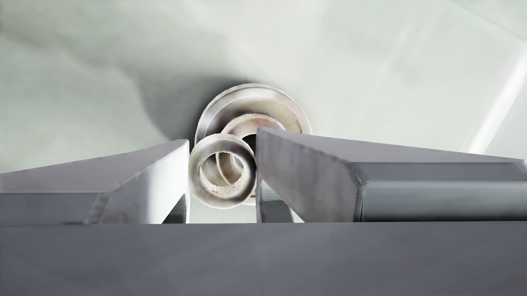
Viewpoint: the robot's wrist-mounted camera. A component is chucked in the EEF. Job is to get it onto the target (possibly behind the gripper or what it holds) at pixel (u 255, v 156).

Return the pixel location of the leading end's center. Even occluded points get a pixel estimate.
(222, 166)
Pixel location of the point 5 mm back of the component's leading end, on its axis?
(222, 170)
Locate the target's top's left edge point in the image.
(215, 157)
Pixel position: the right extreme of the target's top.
(295, 156)
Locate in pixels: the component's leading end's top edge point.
(221, 132)
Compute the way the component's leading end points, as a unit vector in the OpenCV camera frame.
[-0.08, -0.19, 0.98]
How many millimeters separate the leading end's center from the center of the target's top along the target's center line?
Unclear from nearly end-on: roughly 0 to 13 mm. A look from the side would settle it.
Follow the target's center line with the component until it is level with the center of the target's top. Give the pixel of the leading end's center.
(222, 164)
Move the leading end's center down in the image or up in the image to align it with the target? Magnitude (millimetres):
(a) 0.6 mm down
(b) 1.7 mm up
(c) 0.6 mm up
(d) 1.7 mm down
b
